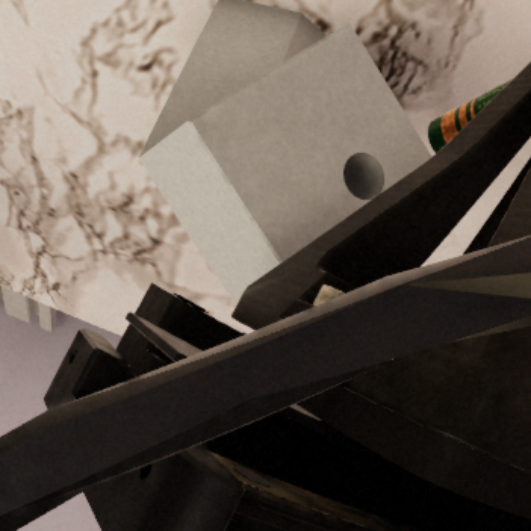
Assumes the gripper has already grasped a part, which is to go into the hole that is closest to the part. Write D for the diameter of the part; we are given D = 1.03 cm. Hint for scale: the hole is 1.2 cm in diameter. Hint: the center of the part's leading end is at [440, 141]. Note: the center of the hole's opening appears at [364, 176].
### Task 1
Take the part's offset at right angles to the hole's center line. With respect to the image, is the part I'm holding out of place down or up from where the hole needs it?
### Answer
up
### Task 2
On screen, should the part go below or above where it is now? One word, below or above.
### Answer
below
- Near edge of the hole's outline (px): [345, 182]
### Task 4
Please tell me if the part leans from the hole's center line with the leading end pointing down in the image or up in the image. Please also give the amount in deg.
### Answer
Down, 5°
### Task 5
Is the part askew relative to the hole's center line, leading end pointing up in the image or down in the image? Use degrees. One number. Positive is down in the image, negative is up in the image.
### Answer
5
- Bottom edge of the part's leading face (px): [449, 163]
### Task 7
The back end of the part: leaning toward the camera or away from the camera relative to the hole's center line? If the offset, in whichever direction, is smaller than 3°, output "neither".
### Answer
Away
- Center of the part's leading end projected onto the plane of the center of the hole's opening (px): [368, 167]
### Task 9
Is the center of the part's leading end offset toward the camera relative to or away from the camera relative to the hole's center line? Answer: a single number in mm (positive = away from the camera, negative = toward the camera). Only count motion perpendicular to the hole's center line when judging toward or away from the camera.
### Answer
2.0
